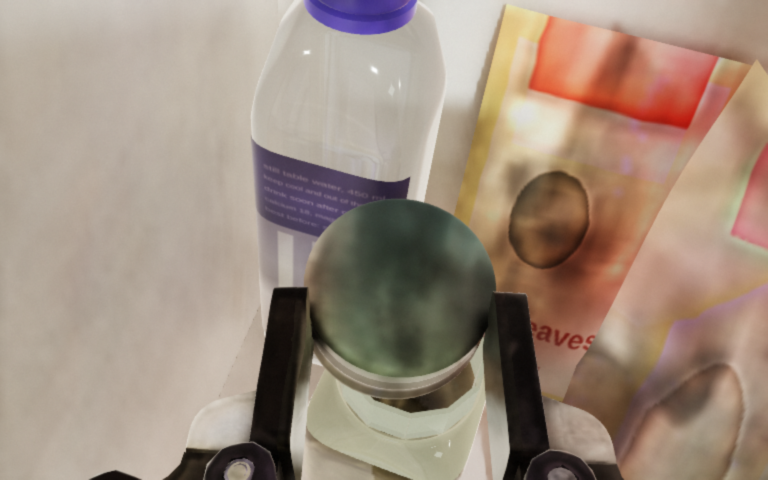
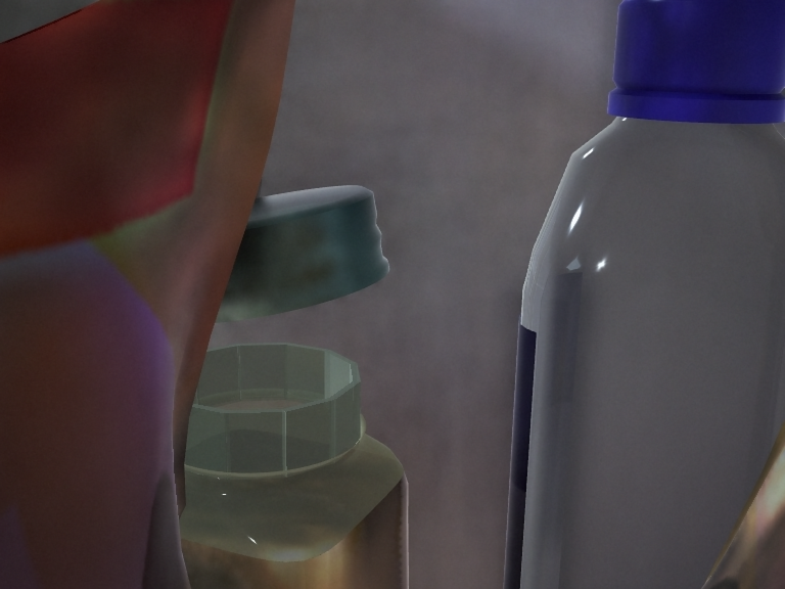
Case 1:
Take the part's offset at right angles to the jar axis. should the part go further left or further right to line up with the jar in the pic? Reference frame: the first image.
further right
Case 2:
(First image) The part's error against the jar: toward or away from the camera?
Away
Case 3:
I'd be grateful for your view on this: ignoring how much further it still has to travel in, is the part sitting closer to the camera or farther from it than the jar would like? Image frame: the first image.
farther
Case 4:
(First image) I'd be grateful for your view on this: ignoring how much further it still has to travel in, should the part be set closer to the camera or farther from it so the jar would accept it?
closer
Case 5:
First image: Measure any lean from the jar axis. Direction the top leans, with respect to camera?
Toward the camera.
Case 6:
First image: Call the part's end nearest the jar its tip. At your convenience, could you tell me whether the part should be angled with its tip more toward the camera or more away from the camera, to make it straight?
Toward
